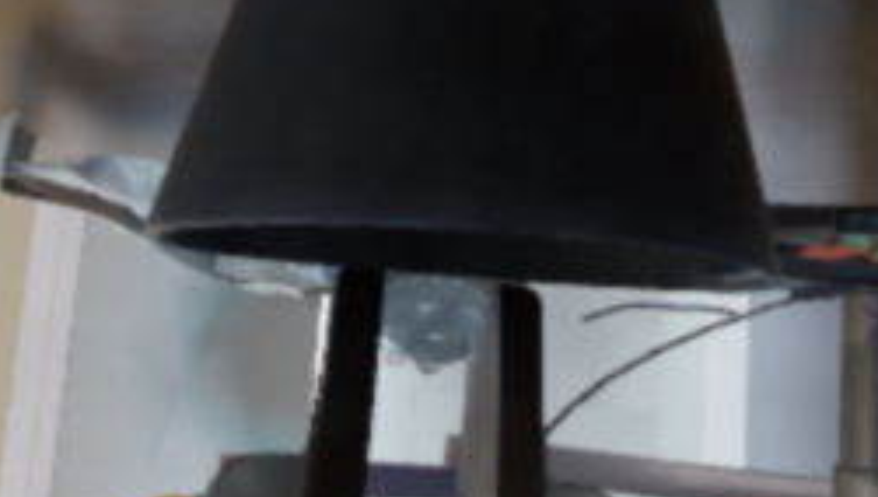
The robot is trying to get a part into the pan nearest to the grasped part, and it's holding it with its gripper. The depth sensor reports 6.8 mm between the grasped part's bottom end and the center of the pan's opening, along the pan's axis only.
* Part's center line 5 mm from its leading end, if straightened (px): [428, 334]
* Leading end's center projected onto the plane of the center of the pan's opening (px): [434, 254]
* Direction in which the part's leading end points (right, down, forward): [0.05, -0.83, 0.55]
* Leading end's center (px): [431, 300]
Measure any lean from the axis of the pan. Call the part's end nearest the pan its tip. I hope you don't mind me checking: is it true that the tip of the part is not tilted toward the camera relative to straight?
Yes
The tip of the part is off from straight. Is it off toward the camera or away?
away
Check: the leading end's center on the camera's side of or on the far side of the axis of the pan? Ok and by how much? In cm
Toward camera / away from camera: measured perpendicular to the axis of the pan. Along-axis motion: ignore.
Can't tell exactly from this view: probably between 0.50 cm to the camera's side and 2.50 cm to the far side. A closer look or another angle would help.
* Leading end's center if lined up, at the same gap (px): [456, 301]
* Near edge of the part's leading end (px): [432, 270]
